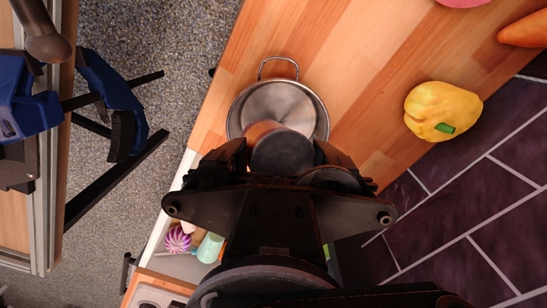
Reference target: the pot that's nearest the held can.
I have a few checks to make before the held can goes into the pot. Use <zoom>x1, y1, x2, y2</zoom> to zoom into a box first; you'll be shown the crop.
<zoom>170, 50, 370, 250</zoom>
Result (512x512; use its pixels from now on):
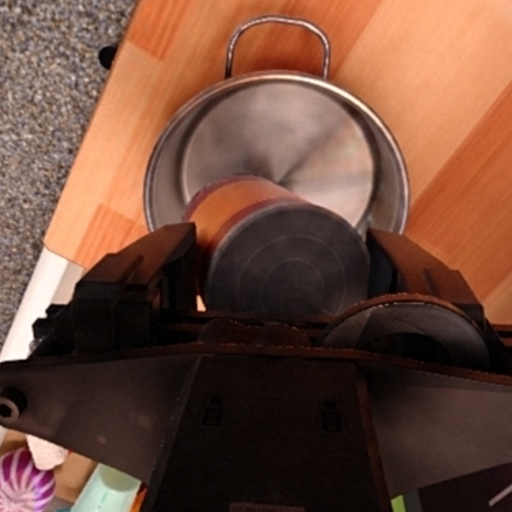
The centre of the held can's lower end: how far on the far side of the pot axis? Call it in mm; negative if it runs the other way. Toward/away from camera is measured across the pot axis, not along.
6
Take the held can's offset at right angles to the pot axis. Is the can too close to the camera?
No.
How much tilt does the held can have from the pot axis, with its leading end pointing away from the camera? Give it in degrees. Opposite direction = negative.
16
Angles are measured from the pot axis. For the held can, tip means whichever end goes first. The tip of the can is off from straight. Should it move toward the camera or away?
toward
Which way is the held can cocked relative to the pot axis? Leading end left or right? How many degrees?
left, 16°
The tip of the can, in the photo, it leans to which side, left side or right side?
left
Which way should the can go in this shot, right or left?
It should go right.
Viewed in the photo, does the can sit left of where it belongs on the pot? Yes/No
Yes
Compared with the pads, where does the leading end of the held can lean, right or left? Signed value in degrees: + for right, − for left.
-18
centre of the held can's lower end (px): (240, 235)
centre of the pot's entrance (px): (275, 212)
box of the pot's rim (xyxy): [152, 82, 402, 313]
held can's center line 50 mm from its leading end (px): (279, 277)
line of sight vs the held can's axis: 18°
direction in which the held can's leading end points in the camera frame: [-0.26, -0.28, 0.92]
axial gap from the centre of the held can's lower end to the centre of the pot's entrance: 10 mm
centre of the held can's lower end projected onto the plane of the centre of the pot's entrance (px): (242, 222)
